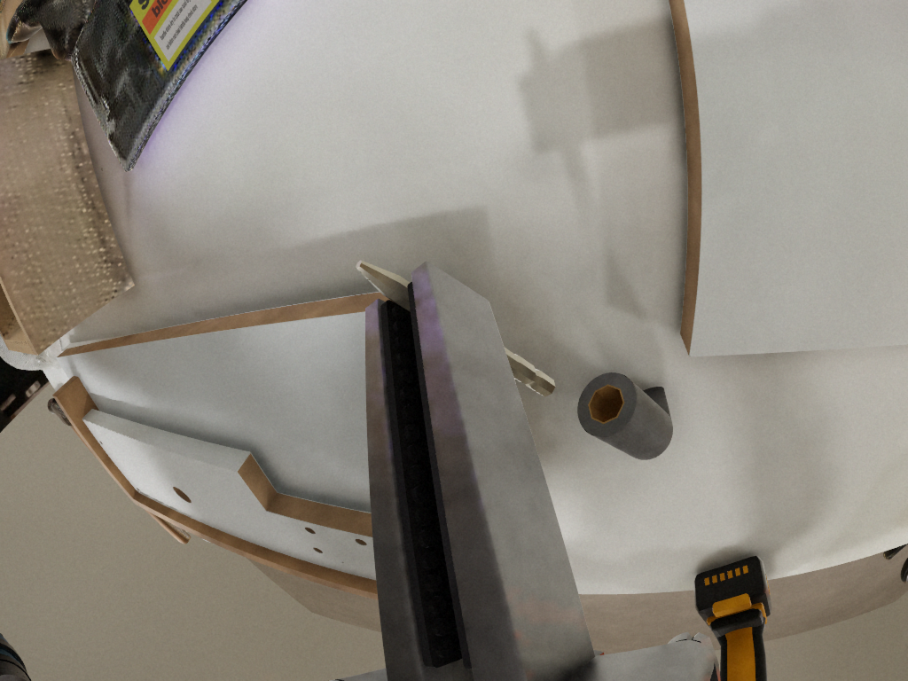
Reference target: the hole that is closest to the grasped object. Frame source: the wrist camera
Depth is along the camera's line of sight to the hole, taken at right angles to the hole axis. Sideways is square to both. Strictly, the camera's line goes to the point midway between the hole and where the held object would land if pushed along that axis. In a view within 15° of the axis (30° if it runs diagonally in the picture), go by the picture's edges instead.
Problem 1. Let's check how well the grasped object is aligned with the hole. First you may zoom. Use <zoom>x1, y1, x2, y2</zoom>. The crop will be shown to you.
<zoom>480, 300, 690, 510</zoom>
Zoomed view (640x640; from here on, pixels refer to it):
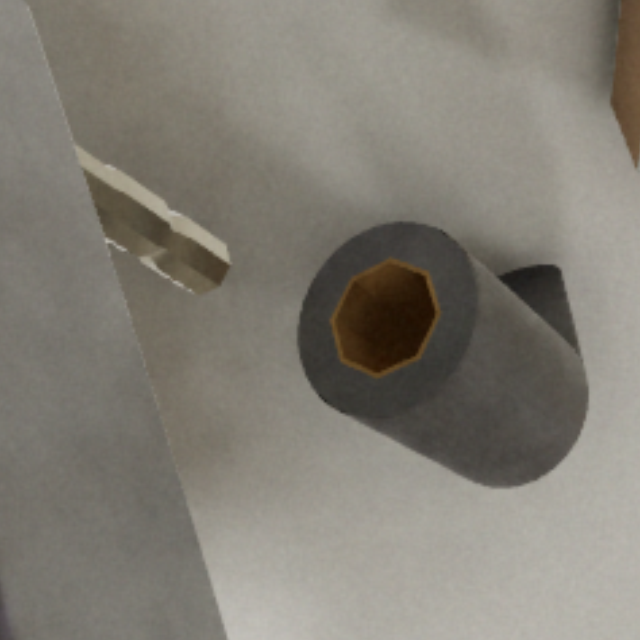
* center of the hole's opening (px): [384, 317]
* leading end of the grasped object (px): [204, 266]
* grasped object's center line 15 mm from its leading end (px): [125, 214]
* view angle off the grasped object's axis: 37 degrees
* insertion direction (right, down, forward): [0.71, 0.42, 0.57]
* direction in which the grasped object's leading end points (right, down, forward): [0.67, 0.41, 0.62]
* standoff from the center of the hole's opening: 14.3 mm
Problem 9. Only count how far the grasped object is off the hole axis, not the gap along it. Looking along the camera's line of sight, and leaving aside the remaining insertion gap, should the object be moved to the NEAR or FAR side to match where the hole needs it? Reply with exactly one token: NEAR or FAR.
NEAR
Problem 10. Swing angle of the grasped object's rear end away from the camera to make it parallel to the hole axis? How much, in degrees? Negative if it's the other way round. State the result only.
4
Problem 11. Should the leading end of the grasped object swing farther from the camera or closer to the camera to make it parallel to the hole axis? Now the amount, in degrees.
closer, 4 degrees
